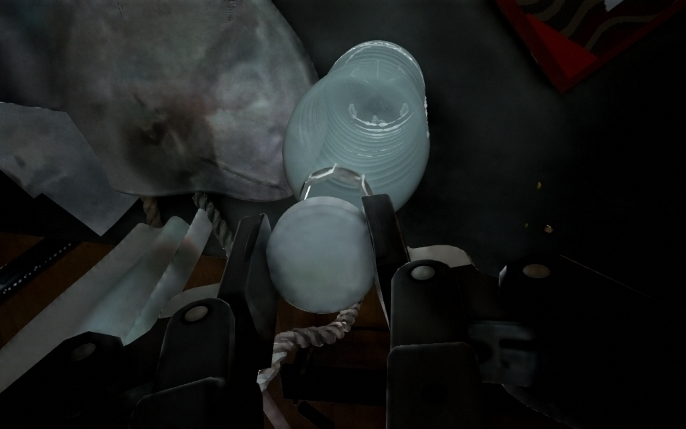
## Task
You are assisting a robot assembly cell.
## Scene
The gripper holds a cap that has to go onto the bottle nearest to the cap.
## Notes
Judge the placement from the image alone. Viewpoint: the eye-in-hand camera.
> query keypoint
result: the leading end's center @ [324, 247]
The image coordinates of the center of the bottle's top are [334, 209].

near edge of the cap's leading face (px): [339, 198]
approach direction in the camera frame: [0.13, -0.45, 0.89]
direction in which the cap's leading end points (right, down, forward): [0.00, -0.24, 0.97]
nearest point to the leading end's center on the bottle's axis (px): [323, 242]
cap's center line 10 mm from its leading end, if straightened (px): [317, 267]
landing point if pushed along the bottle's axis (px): [335, 214]
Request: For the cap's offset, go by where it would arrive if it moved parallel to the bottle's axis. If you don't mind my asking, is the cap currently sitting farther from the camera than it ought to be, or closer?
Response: farther
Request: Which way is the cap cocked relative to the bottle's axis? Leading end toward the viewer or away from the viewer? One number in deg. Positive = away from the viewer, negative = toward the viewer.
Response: 14
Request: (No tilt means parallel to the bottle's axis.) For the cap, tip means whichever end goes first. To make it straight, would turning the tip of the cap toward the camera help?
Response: Yes
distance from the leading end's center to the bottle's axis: 1.7 mm
